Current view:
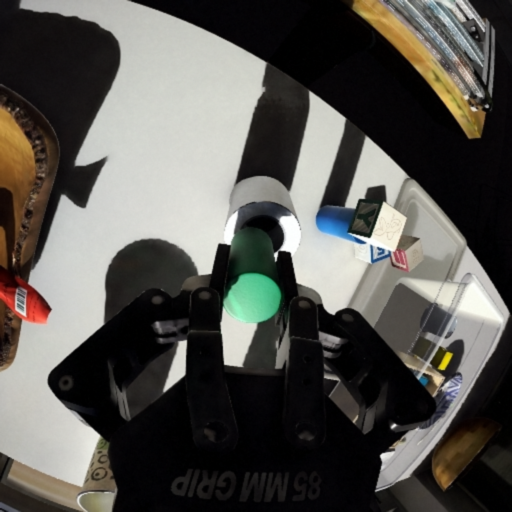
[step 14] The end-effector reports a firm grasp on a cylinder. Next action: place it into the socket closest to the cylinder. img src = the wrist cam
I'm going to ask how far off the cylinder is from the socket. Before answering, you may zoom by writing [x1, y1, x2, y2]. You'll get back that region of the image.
[180, 160, 340, 320]
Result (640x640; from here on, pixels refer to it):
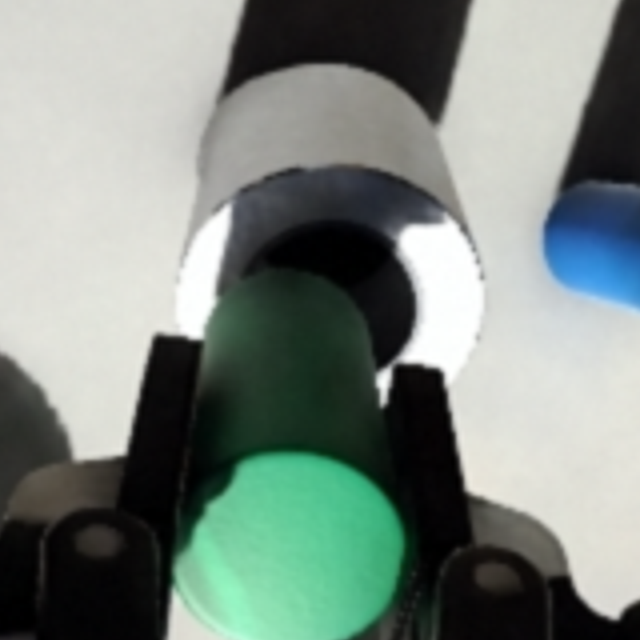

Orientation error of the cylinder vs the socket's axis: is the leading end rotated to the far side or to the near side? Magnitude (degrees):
far side, 9°

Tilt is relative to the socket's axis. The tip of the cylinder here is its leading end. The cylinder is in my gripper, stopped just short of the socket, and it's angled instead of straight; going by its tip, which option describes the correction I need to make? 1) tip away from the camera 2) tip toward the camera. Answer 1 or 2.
2

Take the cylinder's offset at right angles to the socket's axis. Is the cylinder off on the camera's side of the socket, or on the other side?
the other side

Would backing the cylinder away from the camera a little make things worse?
Yes
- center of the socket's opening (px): (330, 310)
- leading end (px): (285, 351)
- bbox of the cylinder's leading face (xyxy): [200, 268, 369, 428]
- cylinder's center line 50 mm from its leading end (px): (285, 505)
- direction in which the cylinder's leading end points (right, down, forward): [-0.02, -0.41, 0.91]
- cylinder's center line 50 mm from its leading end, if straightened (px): (280, 554)
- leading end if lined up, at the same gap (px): (331, 327)
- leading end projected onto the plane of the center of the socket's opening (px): (285, 333)
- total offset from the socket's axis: 9 mm
